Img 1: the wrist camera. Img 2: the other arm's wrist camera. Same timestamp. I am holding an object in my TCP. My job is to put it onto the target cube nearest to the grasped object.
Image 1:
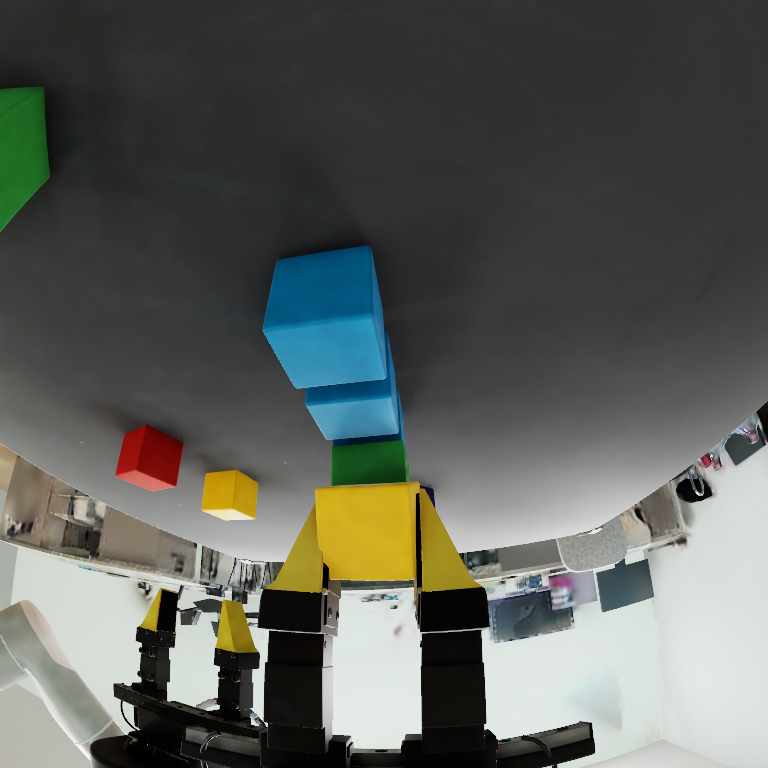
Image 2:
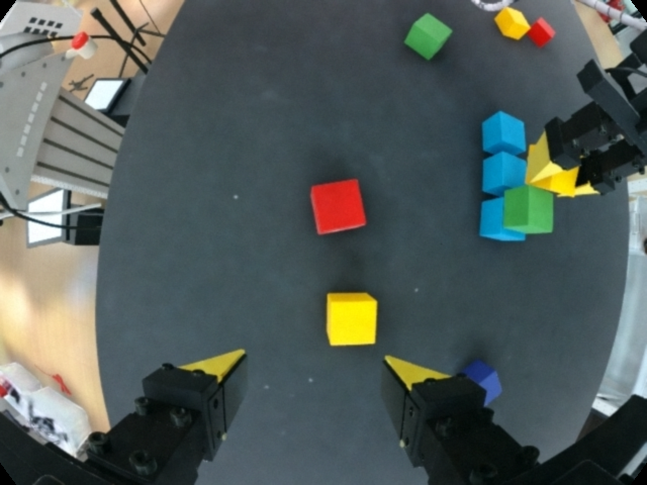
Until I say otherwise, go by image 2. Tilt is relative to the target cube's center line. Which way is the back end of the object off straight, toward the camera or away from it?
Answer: Toward the camera, by 11°.
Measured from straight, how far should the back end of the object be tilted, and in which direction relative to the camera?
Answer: 11°, away from the camera
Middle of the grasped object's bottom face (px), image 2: (539, 168)
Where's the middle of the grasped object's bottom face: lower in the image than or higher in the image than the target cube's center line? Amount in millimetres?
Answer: Lower, 2.8 mm
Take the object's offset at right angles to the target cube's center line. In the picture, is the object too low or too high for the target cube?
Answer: It's too low in the picture.
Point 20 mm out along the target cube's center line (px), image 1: (356, 472)
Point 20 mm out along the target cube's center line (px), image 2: (531, 166)
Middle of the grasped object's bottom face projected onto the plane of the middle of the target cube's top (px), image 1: (368, 420)
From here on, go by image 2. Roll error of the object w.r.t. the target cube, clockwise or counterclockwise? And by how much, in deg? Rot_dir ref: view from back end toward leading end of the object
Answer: Counterclockwise, 5 deg
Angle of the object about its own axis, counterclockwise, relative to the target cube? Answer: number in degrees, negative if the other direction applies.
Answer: 5
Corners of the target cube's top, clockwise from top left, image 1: (303, 404), (391, 395), (399, 434), (325, 441)
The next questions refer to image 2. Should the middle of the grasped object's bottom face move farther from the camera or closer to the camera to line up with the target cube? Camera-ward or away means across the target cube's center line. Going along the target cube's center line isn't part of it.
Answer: Closer
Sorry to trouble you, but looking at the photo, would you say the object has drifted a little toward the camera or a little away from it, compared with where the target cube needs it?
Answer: away
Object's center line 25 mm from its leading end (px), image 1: (375, 556)
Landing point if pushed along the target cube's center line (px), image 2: (519, 174)
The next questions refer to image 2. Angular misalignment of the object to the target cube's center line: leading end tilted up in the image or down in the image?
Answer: Up
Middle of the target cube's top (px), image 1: (355, 420)
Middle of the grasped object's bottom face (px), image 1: (371, 484)
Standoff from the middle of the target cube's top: 24.8 mm
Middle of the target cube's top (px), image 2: (515, 172)
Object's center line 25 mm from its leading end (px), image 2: (561, 171)
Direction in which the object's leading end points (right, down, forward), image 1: [-0.06, -0.97, 0.23]
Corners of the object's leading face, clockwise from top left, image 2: (529, 144), (554, 153), (548, 190), (524, 183)
